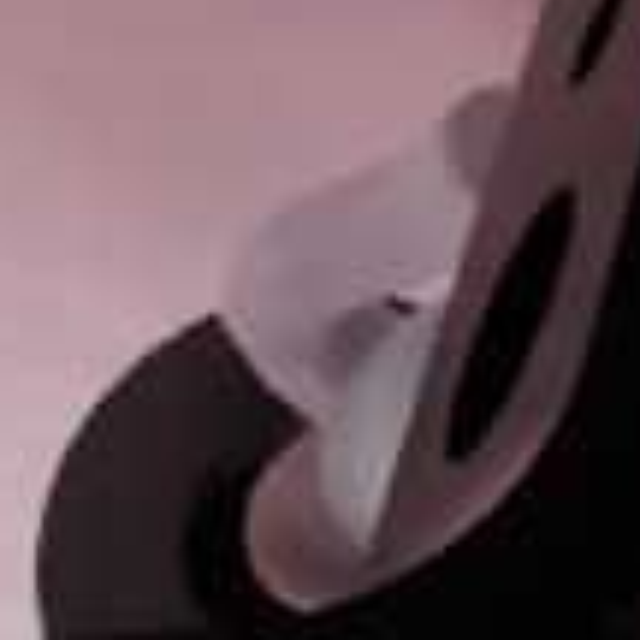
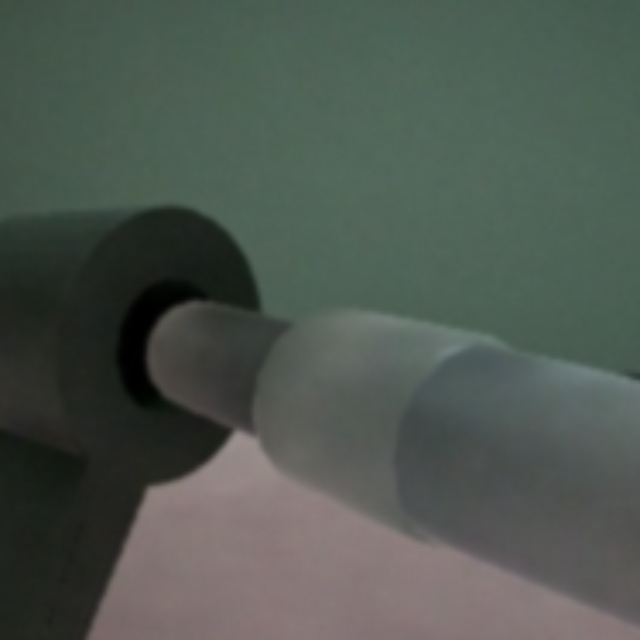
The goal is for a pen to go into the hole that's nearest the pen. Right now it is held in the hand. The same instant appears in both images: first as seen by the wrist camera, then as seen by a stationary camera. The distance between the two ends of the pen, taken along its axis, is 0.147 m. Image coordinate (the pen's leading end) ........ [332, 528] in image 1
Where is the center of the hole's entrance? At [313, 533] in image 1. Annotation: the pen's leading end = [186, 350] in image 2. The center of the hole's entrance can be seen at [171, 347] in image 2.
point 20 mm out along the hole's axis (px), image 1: [332, 453]
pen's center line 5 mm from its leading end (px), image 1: [356, 510]
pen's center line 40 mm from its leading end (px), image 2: [517, 461]
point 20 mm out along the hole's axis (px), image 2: [325, 371]
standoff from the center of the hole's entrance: 3.3 mm
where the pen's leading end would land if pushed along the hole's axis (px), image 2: [164, 347]
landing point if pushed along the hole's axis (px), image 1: [329, 540]

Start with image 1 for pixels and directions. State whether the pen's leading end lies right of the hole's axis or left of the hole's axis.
right
